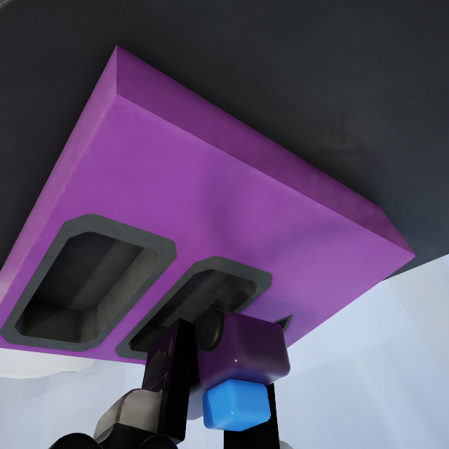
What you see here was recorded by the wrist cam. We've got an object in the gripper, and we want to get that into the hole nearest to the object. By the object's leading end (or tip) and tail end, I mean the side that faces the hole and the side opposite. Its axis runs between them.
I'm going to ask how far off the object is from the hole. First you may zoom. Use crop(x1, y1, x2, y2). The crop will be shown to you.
crop(60, 209, 300, 449)
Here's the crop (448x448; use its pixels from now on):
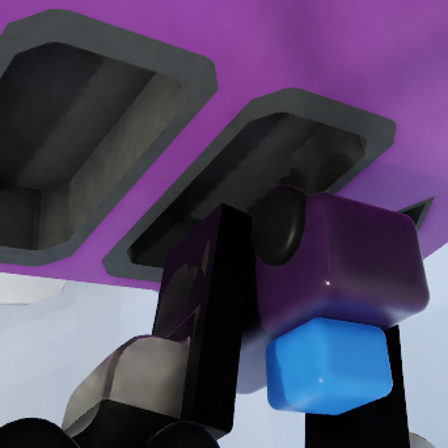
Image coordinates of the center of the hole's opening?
[242, 204]
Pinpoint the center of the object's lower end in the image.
[276, 240]
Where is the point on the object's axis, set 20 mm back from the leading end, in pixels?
[283, 342]
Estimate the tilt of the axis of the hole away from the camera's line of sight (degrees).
59
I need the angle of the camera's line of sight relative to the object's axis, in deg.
66
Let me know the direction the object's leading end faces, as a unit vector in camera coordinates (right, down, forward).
[-0.09, -0.75, 0.65]
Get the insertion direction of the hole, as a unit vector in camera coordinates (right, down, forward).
[-0.20, -0.70, 0.69]
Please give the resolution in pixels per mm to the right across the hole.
4.7
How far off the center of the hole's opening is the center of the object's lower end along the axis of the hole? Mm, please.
9.5 mm
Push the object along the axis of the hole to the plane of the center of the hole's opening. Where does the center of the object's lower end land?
[269, 199]
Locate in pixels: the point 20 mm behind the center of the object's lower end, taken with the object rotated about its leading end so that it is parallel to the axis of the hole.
[295, 338]
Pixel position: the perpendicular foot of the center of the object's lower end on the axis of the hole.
[249, 244]
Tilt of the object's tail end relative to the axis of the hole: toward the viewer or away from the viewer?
away
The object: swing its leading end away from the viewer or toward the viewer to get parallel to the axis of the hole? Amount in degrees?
3° away
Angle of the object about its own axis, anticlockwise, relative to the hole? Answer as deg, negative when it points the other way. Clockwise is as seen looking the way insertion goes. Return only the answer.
1
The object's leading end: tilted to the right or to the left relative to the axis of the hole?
right
